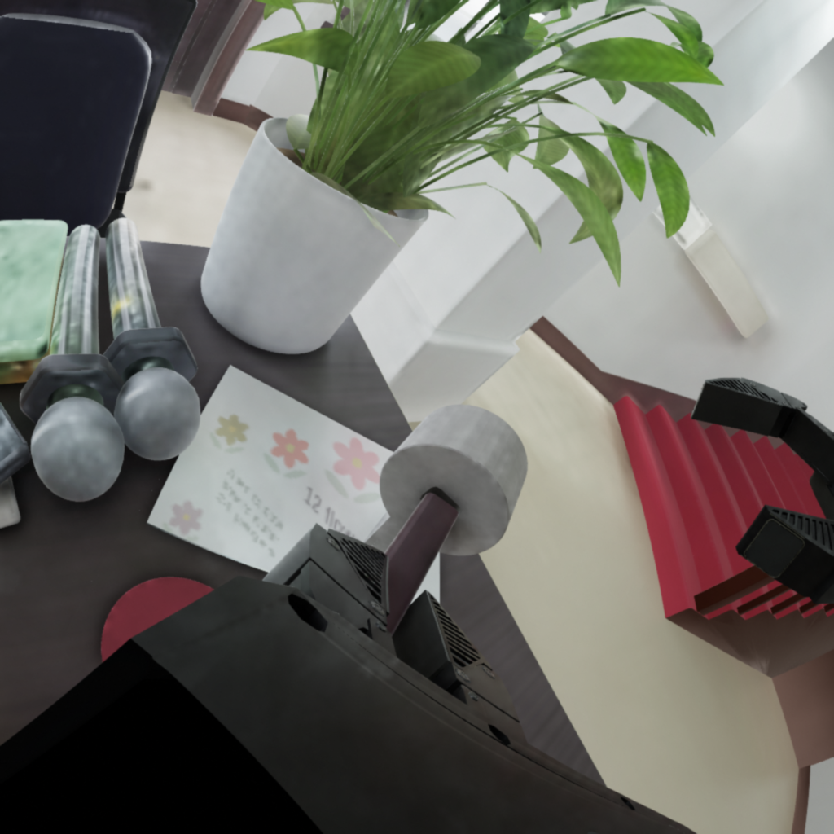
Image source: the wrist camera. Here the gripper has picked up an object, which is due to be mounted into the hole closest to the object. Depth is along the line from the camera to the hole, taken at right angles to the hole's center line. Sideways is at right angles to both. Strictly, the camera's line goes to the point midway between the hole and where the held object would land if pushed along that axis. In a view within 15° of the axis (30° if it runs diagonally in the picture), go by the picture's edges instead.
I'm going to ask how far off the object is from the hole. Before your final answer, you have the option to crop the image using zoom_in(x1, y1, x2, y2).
zoom_in(360, 460, 520, 620)
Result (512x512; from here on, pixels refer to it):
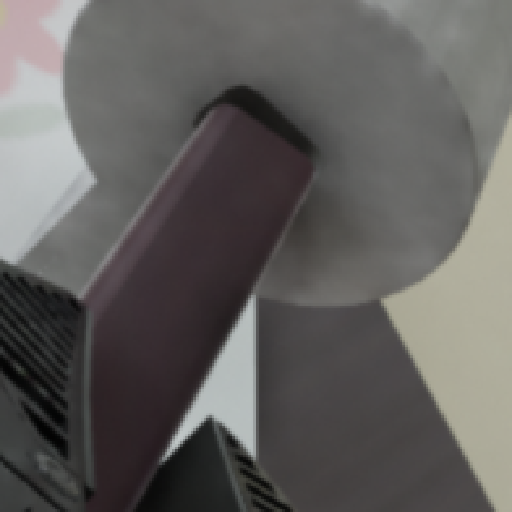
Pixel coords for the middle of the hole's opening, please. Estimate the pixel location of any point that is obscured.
(258, 144)
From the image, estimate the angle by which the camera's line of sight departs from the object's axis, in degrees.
38°
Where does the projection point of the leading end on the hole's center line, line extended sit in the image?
(246, 164)
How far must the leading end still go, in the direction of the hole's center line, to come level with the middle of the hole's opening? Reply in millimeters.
5.6 mm
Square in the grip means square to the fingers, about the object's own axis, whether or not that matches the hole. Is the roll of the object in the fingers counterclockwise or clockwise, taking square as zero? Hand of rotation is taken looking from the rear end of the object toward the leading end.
counterclockwise
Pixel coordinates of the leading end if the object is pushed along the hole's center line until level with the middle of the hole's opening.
(261, 142)
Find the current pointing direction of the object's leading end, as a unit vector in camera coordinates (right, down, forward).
[0.36, -0.34, 0.87]
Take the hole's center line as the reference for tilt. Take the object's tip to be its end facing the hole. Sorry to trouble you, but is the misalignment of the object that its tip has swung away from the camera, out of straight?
Yes
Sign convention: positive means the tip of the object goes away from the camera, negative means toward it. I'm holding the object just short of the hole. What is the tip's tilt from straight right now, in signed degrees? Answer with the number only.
7
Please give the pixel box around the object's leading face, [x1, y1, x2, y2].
[185, 104, 315, 217]
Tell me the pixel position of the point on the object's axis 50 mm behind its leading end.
(133, 349)
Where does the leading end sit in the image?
(249, 161)
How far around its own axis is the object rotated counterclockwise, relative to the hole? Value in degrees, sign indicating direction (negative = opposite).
11
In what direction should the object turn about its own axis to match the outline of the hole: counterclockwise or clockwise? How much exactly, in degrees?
clockwise, 11°
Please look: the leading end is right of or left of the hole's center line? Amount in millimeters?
right, 0.2 mm
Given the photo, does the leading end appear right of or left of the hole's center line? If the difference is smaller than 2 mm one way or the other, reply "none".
none
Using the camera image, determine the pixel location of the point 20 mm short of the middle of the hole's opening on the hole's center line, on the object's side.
(213, 217)
